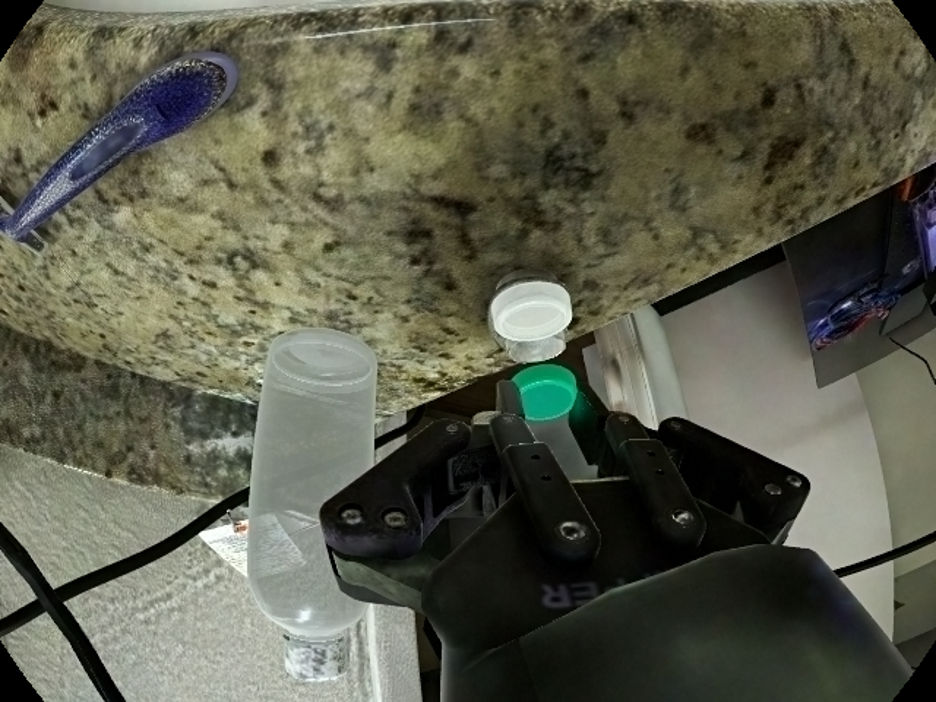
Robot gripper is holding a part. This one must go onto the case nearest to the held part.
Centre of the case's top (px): (536, 350)
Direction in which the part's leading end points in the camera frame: [0.01, -0.72, 0.70]
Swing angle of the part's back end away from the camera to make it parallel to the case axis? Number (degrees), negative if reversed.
+18
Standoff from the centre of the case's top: 17 mm
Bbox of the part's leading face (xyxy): [507, 363, 575, 407]
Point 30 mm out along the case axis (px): (545, 412)
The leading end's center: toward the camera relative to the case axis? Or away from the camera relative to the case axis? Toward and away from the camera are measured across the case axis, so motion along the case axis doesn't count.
Away
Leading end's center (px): (542, 387)
